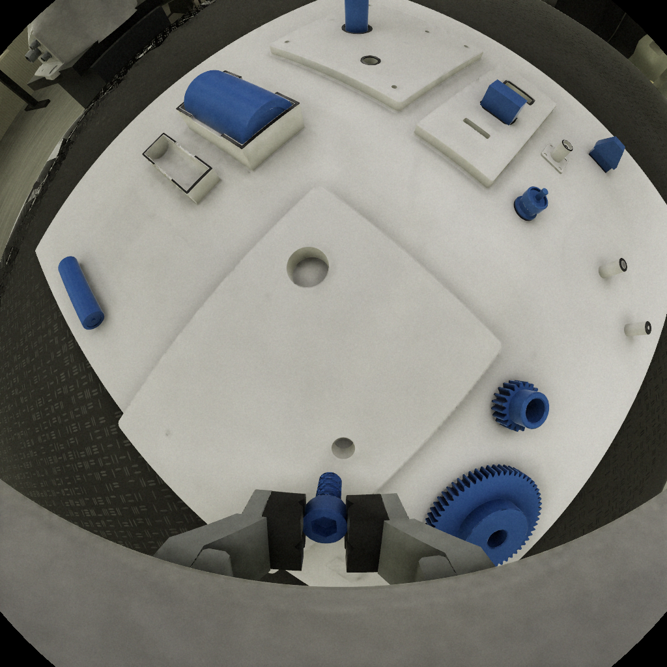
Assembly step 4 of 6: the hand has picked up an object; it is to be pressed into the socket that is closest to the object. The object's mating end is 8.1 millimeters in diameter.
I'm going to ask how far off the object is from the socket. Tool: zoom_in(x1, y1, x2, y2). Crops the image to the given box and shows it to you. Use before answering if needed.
zoom_in(270, 430, 390, 550)
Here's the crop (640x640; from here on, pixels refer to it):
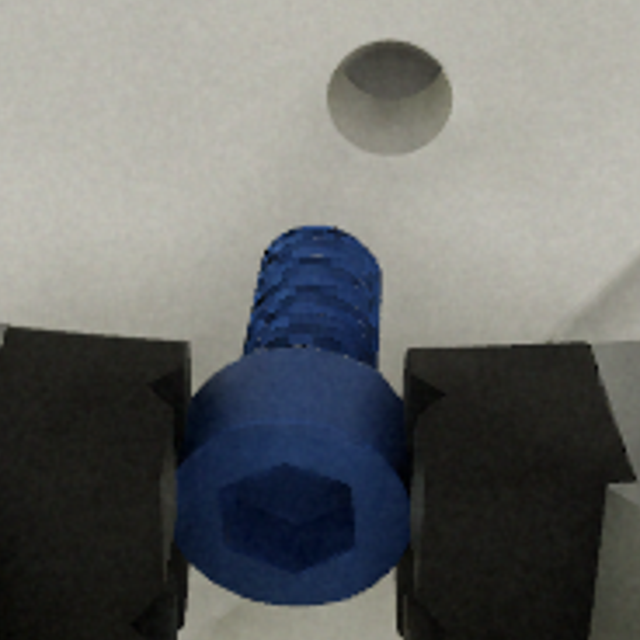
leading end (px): [320, 275]
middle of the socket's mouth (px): [389, 99]
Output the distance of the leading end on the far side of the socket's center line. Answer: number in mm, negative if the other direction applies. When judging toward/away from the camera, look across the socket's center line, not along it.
8.5
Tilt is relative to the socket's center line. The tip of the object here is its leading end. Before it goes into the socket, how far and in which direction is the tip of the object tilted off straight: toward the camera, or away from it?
3° toward the camera
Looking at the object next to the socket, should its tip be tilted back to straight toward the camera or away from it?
Its tip should be tilted back away from the camera.
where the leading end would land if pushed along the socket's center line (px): [331, 199]
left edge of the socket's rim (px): [327, 93]
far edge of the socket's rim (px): [384, 155]
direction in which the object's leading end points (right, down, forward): [0.05, 0.01, 1.00]
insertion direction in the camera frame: [0.05, 0.07, 1.00]
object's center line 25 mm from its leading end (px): [293, 487]
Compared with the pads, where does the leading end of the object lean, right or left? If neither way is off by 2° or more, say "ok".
right
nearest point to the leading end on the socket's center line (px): [386, 165]
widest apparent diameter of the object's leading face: 123 px
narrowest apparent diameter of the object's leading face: 104 px
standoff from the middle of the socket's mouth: 14.1 mm
